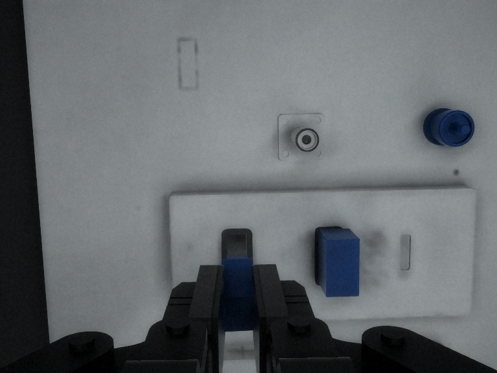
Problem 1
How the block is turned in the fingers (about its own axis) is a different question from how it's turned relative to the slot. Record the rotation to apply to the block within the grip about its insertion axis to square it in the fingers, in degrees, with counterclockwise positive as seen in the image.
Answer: -2.0°
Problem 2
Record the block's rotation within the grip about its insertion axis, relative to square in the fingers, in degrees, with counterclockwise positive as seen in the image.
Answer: +2.0°
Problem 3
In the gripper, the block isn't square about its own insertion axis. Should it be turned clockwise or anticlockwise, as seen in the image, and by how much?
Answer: clockwise, 2.0°
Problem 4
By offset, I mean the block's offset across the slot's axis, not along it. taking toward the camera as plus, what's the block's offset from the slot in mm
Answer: +3 mm
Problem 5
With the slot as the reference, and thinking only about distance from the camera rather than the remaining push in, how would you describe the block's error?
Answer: Closer to the camera than the target
